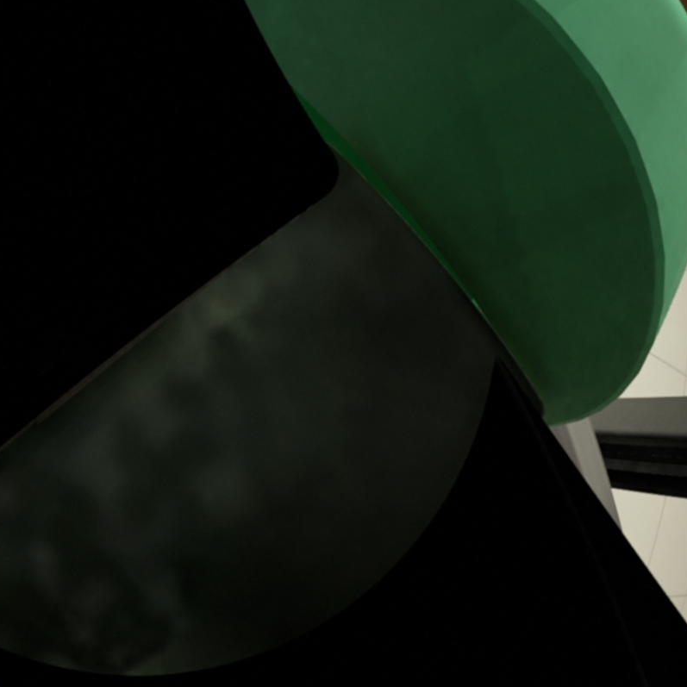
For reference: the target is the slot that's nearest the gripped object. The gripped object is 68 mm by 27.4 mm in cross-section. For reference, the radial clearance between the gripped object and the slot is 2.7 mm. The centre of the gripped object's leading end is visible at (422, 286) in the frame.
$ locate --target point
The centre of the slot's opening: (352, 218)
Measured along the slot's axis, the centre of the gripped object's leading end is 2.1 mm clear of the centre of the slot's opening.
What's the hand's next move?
Swing the gripped object's tail end 3.7° toward the camera, pivoting on its leading end. Shift the gripped object 19 mm up in the image and 5 mm away from the camera. Then slide it straight in.

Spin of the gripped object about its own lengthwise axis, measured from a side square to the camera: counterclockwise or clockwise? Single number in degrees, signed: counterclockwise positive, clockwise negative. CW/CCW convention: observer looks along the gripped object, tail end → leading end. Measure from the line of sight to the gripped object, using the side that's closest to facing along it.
-14.7

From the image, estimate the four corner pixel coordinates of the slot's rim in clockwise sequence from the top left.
(252, 40), (512, 345), (423, 356), (222, 124)

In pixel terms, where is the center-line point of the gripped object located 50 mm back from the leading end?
(232, 481)

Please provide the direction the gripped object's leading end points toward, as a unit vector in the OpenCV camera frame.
[0.69, -0.67, 0.26]

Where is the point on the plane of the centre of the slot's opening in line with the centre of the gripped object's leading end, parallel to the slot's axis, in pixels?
(429, 279)

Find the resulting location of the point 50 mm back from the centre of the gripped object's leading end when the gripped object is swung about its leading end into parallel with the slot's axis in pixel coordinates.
(231, 480)
